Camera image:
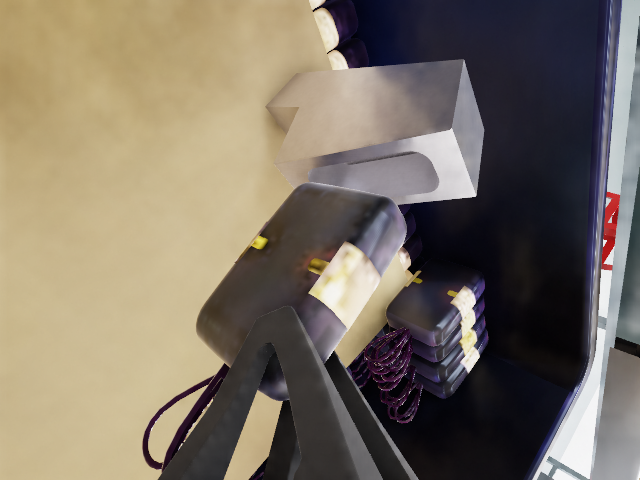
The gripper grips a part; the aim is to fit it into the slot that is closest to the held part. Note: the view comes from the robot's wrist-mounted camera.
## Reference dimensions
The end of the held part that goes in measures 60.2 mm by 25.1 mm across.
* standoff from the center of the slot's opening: 12.4 mm
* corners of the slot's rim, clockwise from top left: (300, 170), (425, 148), (444, 191), (327, 204)

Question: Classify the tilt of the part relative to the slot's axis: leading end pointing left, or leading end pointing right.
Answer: right

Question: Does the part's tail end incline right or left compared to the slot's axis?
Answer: left

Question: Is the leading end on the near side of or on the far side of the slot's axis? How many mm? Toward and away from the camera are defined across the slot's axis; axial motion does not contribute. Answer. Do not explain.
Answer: near side, 0.8 mm

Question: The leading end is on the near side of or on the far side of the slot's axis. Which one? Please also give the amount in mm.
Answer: near side, 0.8 mm

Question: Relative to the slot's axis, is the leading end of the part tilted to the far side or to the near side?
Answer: near side

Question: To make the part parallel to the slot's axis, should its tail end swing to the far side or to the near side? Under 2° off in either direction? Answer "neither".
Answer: near side
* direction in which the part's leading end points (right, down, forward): [0.56, -0.77, 0.30]

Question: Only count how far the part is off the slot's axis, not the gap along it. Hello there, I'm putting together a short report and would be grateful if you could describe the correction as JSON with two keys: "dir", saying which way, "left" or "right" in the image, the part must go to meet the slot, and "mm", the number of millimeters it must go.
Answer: {"dir": "right", "mm": 3.8}

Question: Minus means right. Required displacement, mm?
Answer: -3.8 mm
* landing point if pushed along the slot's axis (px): (361, 177)
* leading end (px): (355, 198)
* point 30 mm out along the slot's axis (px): (353, 233)

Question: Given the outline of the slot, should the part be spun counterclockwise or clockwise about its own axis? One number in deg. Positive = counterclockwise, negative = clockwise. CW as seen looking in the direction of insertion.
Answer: -1
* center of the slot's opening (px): (369, 180)
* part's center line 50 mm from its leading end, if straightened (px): (324, 299)
